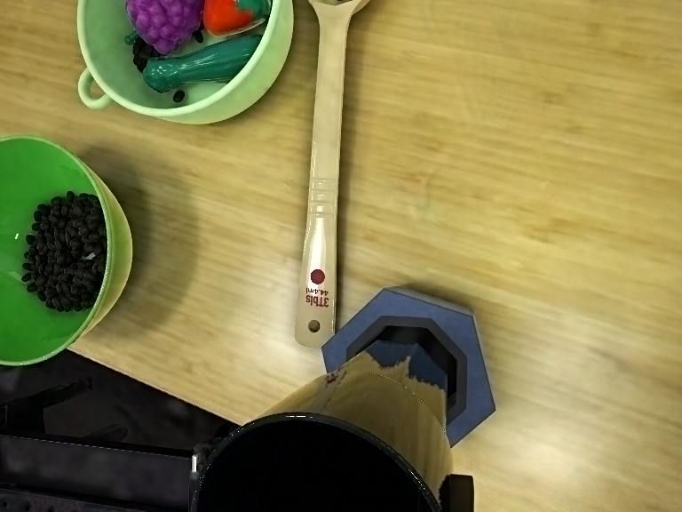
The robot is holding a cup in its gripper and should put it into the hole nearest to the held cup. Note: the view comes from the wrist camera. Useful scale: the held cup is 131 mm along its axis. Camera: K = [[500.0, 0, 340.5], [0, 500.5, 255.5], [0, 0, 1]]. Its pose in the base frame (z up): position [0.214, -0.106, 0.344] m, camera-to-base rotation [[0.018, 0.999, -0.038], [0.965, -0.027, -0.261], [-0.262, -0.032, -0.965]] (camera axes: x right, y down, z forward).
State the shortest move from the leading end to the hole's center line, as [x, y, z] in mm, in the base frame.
[0.1, -0.6, 0.0]
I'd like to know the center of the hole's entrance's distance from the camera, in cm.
30.0 cm
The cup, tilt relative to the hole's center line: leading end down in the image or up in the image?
Up
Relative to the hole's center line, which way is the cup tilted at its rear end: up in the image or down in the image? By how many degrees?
Down, 7°
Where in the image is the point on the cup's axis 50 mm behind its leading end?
(376, 428)
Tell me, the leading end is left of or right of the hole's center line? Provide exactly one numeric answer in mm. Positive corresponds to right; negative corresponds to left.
0.6
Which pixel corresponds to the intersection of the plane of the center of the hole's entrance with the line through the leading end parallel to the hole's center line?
(405, 377)
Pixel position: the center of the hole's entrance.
(404, 377)
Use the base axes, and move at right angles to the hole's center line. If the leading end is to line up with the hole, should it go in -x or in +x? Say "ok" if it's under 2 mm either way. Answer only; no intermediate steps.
ok
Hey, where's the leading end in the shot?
(397, 388)
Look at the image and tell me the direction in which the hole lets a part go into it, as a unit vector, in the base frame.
[0.00, 0.00, -1.00]
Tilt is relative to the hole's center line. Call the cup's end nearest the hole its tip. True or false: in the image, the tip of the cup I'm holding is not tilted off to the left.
True
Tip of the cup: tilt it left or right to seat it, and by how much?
Left by 2°
